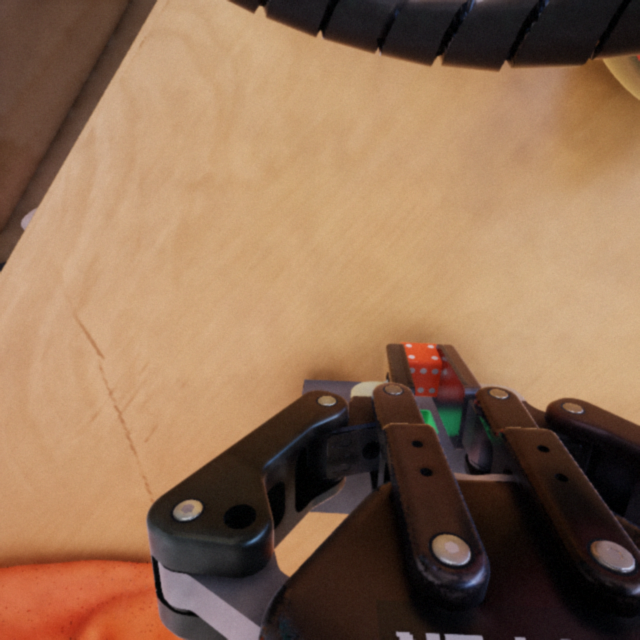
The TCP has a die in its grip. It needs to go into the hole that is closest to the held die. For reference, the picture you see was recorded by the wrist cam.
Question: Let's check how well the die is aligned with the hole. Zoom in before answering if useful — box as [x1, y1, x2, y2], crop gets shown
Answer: [350, 310, 510, 470]
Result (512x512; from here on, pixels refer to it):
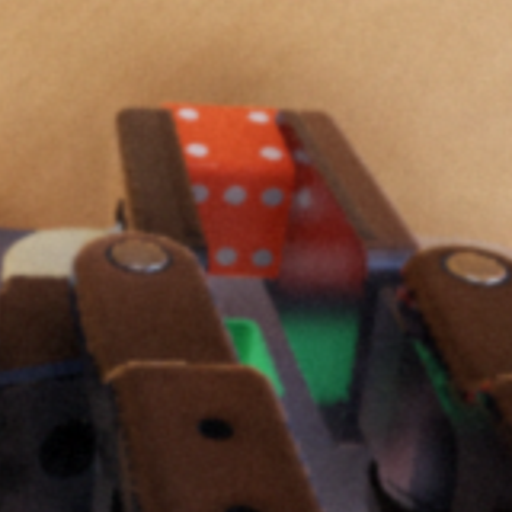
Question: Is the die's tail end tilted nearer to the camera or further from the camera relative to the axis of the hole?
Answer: nearer
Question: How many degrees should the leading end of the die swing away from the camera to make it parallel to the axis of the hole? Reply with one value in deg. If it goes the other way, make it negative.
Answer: -7
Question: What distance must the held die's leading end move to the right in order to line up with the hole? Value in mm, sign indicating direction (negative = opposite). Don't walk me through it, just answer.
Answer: -0.4
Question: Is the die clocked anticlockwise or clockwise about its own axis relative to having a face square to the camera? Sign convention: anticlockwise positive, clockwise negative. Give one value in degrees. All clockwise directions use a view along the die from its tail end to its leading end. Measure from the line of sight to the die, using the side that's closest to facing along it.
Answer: 12
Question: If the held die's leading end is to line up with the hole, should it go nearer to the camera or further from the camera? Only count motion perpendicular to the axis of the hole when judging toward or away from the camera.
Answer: nearer
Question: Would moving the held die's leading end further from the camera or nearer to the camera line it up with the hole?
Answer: nearer
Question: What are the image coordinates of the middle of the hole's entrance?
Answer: (197, 354)
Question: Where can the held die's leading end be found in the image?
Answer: (213, 243)
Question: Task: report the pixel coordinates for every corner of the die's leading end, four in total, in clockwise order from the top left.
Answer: (143, 205), (266, 211), (289, 285), (155, 278)
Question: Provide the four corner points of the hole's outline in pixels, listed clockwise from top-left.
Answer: (123, 317), (251, 322), (278, 395), (138, 388)
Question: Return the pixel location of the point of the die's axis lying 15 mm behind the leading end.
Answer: (228, 135)
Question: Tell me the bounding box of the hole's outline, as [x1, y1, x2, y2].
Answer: [123, 317, 278, 395]
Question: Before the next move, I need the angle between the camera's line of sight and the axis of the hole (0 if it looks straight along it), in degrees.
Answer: 59°
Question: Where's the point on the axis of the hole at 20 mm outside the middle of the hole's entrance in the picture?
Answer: (214, 203)
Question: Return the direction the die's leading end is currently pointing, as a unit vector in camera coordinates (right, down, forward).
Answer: [-0.02, 0.90, 0.44]
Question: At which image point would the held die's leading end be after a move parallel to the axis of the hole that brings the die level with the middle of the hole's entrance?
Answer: (202, 335)
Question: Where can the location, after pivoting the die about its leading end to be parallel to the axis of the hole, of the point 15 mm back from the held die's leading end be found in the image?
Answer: (226, 128)
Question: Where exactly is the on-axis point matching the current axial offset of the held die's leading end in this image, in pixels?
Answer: (208, 260)
